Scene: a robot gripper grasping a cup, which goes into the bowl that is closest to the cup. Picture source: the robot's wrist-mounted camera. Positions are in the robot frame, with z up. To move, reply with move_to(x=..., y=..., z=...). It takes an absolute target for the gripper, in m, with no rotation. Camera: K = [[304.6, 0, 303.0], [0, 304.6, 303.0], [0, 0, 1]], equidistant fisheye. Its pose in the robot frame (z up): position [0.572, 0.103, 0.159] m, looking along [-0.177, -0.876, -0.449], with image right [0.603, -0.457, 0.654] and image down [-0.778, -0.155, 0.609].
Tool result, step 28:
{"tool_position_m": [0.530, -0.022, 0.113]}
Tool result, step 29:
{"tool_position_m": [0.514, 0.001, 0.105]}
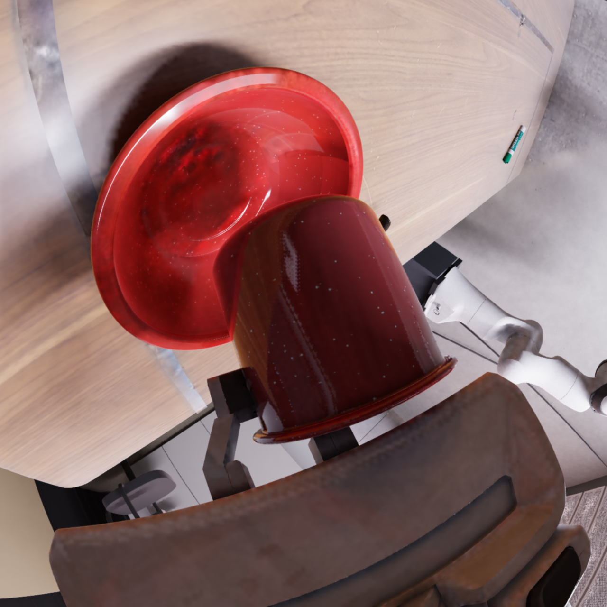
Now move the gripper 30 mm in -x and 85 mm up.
move_to(x=0.484, y=0.001, z=0.190)
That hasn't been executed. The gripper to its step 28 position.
move_to(x=0.530, y=-0.022, z=0.113)
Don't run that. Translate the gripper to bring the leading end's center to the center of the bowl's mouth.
move_to(x=0.506, y=0.004, z=0.087)
